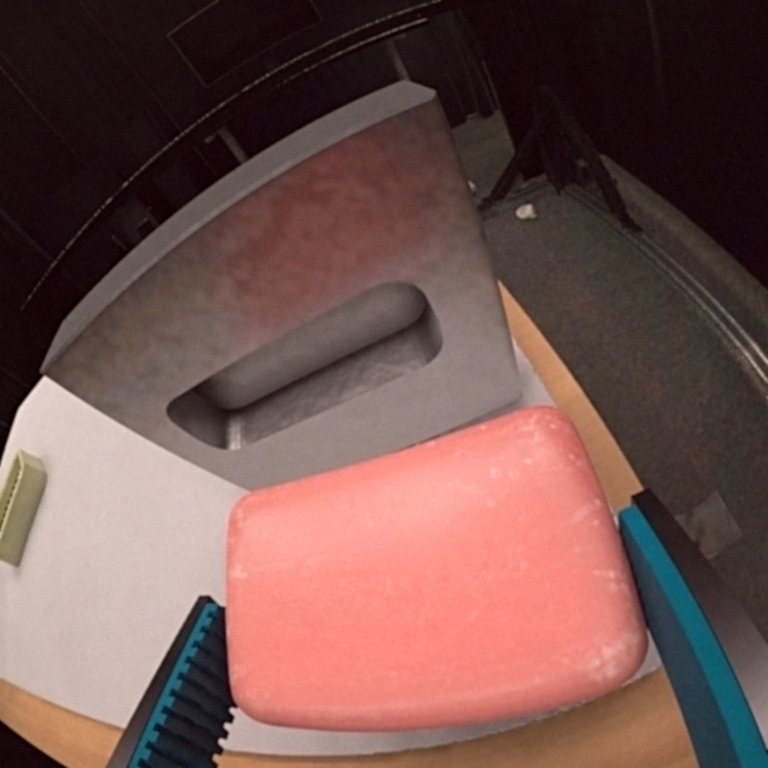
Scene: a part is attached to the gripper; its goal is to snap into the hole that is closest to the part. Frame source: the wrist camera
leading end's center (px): (390, 469)
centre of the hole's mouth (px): (295, 382)
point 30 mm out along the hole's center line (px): (306, 484)
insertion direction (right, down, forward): [-0.21, -0.76, 0.61]
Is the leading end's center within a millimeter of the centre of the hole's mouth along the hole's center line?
no
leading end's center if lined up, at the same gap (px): (306, 487)
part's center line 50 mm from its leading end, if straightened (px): (450, 695)
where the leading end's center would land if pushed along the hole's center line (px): (365, 367)
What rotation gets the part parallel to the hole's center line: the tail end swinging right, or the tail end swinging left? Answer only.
right
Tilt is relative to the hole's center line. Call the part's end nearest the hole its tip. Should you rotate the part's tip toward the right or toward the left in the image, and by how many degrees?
Toward the left, 5°
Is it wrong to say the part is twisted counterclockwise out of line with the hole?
Yes
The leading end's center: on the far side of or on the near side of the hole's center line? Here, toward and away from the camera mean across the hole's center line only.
near side
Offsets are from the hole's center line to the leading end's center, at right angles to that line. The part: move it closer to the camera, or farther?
Farther
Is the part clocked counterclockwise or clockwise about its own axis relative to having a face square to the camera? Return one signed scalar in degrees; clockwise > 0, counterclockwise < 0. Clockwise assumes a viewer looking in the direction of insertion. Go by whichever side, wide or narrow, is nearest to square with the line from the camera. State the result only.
-18
